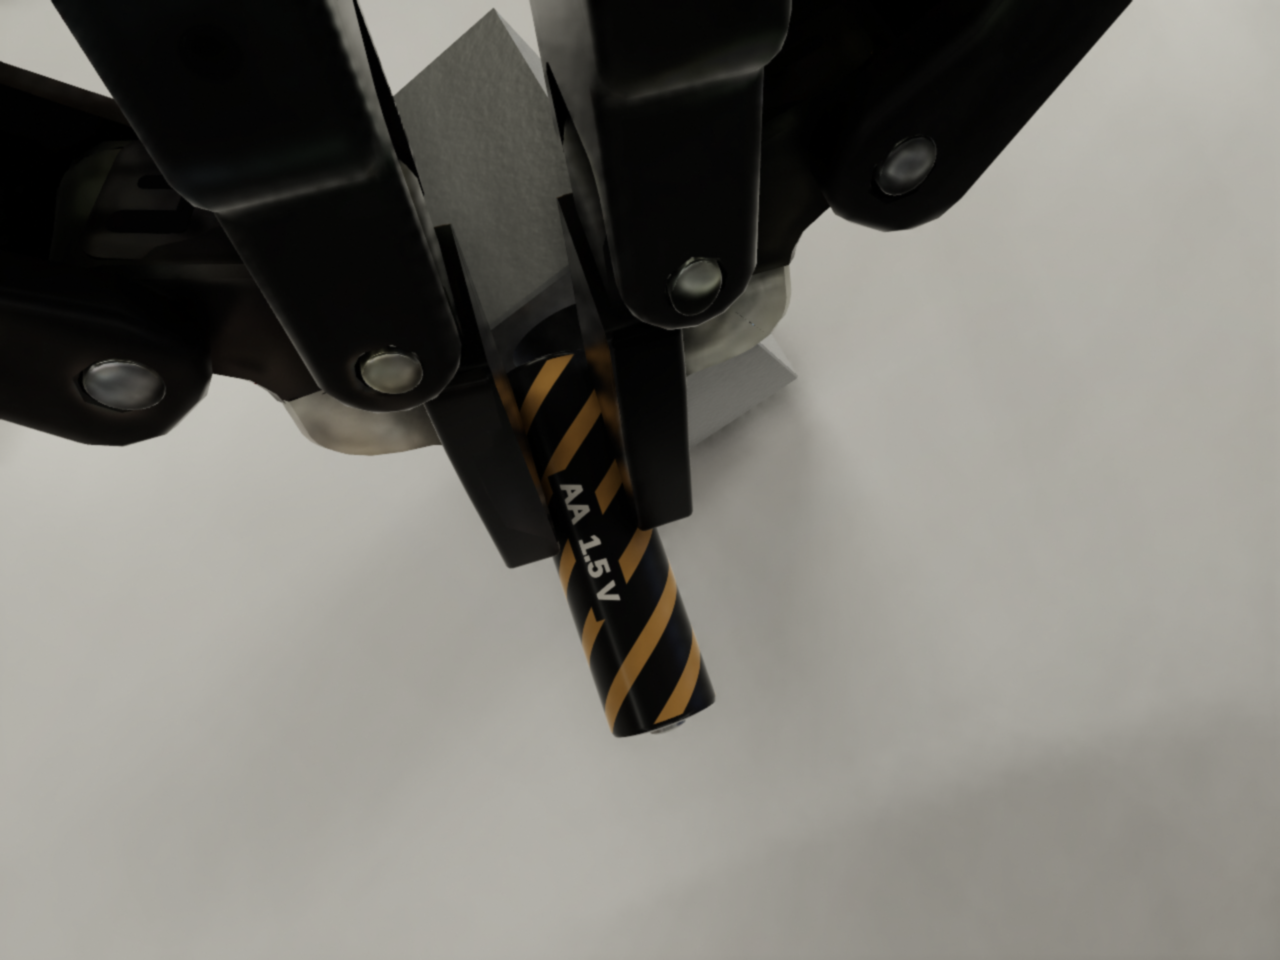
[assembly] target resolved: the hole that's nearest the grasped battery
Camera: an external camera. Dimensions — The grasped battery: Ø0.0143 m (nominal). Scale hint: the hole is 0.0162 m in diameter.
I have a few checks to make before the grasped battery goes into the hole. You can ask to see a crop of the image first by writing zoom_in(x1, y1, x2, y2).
zoom_in(270, 230, 800, 760)
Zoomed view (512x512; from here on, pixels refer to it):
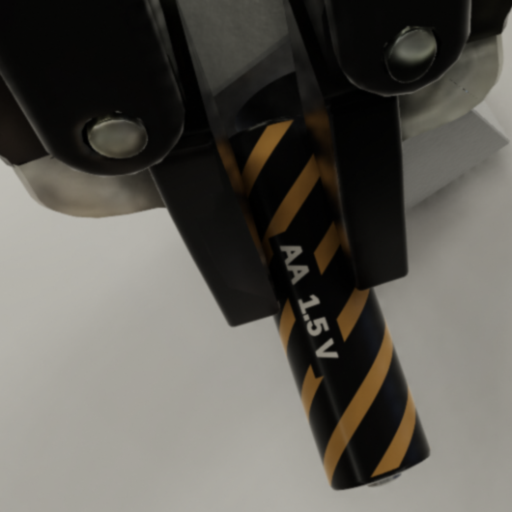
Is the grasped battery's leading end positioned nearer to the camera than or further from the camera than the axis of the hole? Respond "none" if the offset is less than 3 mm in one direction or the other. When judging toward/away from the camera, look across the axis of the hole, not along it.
none
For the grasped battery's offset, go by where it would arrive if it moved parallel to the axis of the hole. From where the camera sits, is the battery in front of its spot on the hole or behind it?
in front
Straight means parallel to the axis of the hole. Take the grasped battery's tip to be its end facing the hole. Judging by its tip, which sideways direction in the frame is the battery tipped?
Right
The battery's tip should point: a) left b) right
a
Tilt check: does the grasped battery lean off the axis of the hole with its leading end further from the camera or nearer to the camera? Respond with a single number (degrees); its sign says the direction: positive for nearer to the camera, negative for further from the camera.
8
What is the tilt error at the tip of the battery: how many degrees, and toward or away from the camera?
8° toward the camera
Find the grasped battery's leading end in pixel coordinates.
(266, 134)
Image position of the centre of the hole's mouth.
(286, 102)
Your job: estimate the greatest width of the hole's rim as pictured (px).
114
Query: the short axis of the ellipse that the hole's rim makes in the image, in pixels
48
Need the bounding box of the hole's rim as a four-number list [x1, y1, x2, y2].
[234, 66, 337, 136]
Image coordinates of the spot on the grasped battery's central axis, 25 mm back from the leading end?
(324, 304)
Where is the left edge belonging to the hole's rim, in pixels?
(236, 130)
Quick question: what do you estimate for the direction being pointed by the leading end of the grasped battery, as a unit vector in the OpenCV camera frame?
[-0.33, -0.94, 0.11]
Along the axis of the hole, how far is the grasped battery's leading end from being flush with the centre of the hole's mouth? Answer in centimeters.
0.3 cm
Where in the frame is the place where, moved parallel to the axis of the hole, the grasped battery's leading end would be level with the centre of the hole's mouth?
(256, 116)
